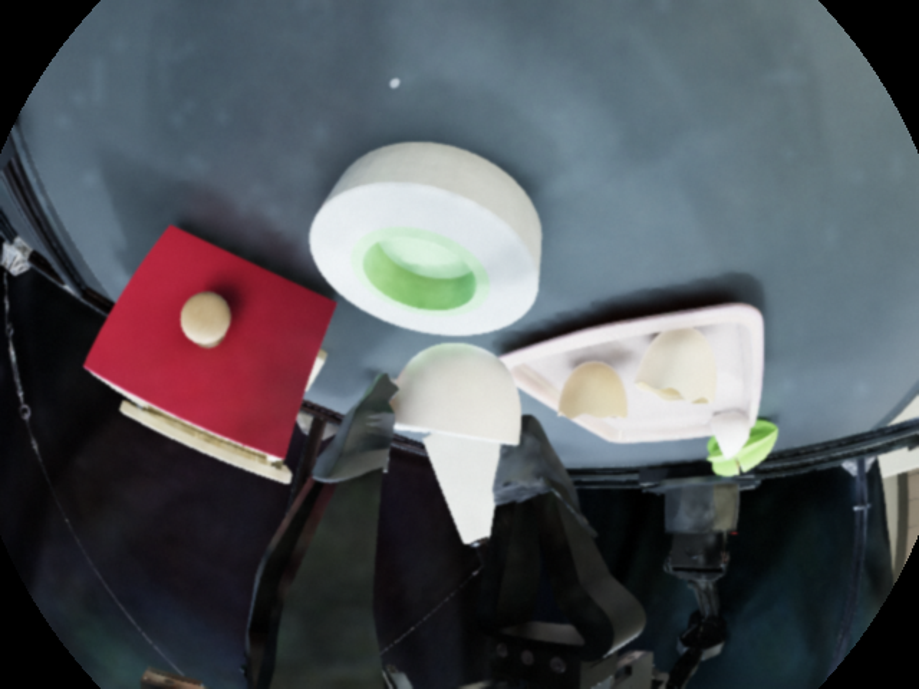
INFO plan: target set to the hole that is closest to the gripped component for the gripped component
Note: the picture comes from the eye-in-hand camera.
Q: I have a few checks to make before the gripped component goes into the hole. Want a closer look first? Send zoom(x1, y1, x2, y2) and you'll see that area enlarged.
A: zoom(250, 120, 680, 550)
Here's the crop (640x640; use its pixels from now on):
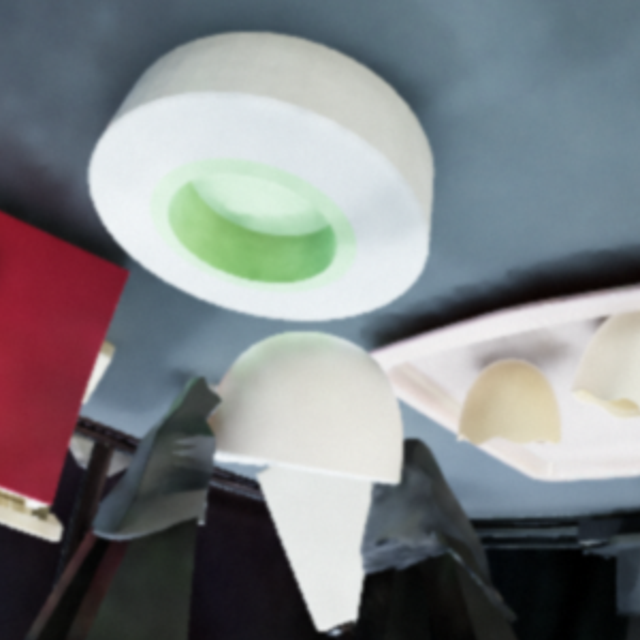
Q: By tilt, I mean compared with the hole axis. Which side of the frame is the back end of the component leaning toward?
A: Right
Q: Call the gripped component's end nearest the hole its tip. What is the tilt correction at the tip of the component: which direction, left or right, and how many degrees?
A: Right, 3°
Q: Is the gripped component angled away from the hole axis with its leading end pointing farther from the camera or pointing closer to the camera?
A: Closer
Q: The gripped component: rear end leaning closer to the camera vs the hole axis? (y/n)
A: No
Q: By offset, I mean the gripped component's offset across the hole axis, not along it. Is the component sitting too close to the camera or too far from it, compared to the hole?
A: Too close
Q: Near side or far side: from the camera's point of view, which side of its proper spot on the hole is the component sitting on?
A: Near side
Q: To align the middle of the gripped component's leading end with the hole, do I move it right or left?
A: Left
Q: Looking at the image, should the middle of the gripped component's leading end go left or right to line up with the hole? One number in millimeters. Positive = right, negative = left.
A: -20.4
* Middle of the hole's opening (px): (250, 235)
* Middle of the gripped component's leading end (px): (320, 338)
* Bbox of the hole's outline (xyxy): [167, 174, 336, 283]
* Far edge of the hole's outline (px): (244, 279)
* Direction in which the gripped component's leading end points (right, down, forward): [0.17, -0.95, 0.27]
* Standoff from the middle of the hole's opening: 23.7 mm
